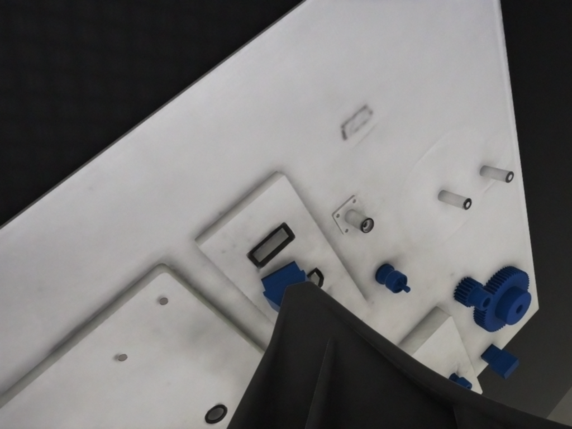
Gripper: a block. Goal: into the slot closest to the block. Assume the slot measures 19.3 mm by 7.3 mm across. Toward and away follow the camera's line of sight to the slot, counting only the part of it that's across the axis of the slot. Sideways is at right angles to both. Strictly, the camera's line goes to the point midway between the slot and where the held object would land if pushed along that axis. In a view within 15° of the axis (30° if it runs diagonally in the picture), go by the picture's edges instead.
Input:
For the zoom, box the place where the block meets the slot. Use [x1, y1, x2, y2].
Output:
[230, 200, 350, 320]
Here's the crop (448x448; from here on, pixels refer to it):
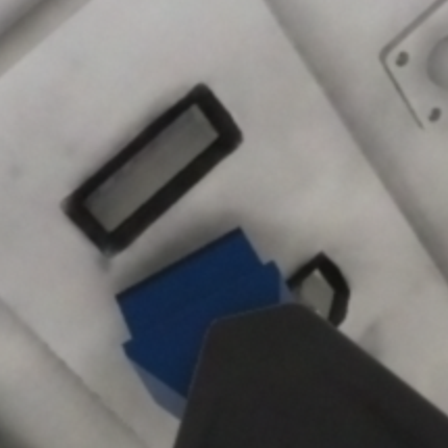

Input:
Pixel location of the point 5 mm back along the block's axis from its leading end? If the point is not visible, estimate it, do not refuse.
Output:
[198, 301]

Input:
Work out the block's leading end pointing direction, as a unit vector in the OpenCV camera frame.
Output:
[-0.31, -0.44, 0.84]

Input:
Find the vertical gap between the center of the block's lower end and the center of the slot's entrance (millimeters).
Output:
7.5

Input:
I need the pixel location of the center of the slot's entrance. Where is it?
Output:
[153, 169]

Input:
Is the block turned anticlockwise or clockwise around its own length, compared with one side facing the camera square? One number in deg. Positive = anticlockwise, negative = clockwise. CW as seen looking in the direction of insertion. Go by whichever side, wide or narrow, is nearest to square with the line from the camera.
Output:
2.0

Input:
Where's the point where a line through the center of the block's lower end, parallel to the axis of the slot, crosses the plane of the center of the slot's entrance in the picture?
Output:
[161, 250]

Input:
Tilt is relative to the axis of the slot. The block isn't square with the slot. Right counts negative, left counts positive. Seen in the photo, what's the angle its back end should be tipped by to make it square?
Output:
-10.4°

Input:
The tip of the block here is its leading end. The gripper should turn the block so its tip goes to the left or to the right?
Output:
So the tip goes to the left.

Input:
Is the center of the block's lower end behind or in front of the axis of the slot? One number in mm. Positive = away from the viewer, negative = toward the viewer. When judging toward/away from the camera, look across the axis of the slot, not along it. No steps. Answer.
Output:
10.3

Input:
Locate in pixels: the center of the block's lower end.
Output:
[186, 277]

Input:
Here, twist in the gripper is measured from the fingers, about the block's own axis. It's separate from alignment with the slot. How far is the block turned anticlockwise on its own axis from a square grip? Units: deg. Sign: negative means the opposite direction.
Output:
-8.3

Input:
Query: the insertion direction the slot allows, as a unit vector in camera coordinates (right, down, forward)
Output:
[-0.46, -0.34, 0.82]

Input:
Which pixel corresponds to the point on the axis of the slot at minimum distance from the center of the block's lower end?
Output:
[179, 194]

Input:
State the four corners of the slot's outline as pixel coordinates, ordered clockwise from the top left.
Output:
[80, 202], [195, 101], [222, 138], [111, 237]

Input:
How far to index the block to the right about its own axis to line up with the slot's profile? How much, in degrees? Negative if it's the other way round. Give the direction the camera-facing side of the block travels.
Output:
-8.1

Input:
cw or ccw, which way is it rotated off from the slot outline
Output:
cw
